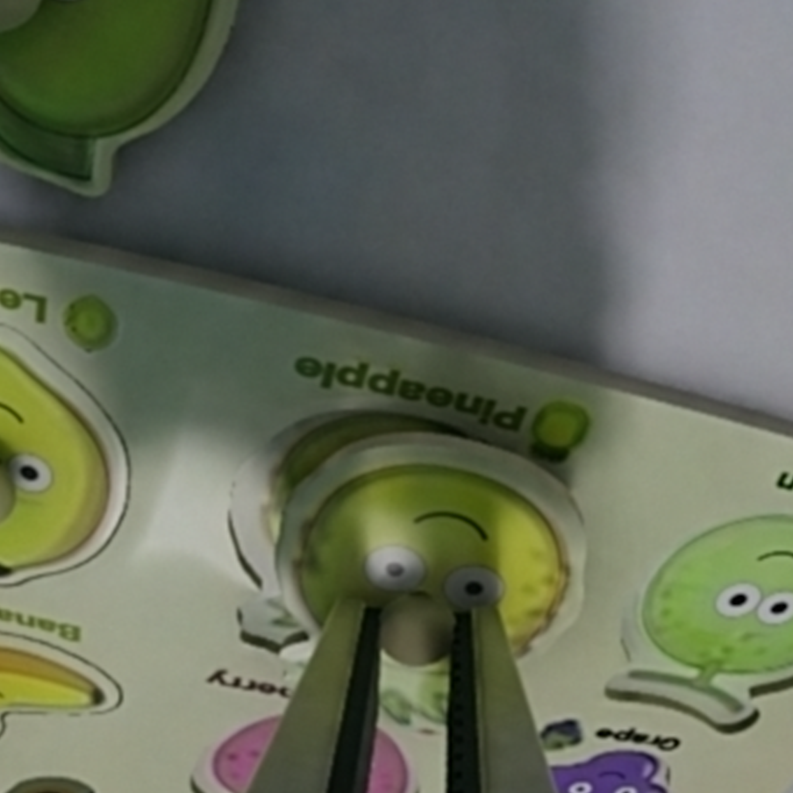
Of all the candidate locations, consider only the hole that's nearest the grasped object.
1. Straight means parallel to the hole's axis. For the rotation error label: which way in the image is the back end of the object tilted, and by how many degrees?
Left, 4°

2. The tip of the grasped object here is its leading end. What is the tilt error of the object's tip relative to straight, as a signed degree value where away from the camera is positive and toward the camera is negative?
+3°

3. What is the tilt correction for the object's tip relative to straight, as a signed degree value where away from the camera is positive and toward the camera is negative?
-3°

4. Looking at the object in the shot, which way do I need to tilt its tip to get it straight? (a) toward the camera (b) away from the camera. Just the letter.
a

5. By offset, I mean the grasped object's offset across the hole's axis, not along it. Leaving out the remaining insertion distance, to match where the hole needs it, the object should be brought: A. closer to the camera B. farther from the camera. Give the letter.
B

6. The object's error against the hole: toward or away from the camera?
Toward

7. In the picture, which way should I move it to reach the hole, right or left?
left

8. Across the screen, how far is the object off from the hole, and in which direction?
9.2 mm to the right

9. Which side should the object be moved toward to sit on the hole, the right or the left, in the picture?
left
